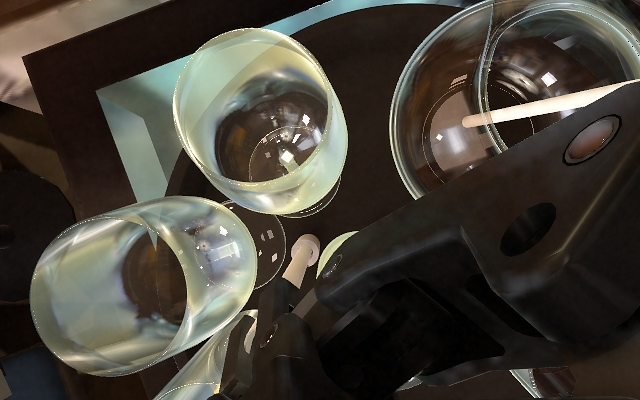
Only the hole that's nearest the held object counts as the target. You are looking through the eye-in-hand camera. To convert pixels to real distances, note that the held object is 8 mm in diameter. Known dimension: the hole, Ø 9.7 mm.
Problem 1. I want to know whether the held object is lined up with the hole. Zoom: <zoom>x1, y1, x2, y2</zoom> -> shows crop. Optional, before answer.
<zoom>260, 190, 360, 290</zoom>
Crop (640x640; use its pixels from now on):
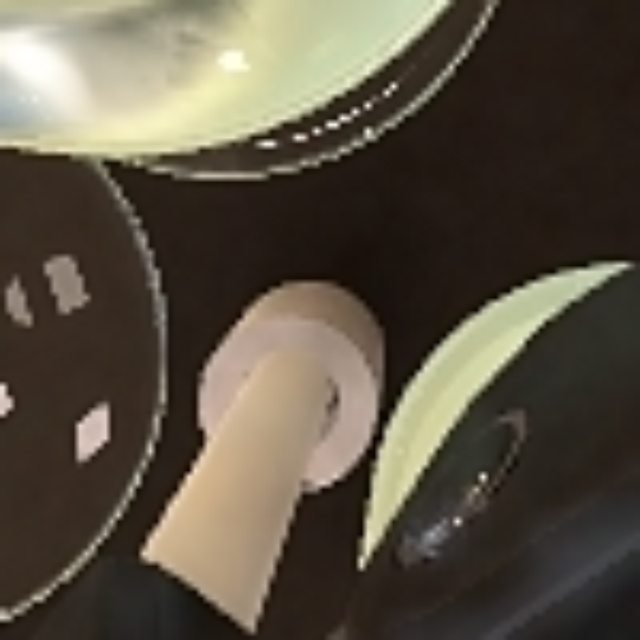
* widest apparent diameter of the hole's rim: 102 px
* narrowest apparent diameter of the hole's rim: 100 px
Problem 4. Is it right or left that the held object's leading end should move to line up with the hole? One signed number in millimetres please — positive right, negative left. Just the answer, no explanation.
-0.3
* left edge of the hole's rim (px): [237, 403]
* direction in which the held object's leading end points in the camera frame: [0.02, -0.01, 1.00]
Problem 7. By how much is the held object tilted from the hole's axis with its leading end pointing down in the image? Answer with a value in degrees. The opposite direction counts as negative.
-0.9
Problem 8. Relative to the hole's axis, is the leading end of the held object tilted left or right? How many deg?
right, 0.5 degrees
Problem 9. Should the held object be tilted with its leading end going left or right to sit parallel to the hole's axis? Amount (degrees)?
left, 0.5 degrees
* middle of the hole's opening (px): [288, 403]
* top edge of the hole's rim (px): [288, 352]
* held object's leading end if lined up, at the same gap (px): [286, 407]
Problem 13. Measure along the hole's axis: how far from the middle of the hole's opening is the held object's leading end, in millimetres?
Can't tell exactly from nearly end-on: about 0 to 22 mm. A side view would settle it.
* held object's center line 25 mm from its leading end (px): [276, 419]
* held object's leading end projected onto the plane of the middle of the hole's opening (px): [291, 386]
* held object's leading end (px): [290, 390]
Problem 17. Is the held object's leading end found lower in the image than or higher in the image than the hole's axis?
higher
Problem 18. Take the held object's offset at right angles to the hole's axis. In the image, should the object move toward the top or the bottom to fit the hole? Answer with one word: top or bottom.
bottom
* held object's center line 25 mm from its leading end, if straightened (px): [279, 415]
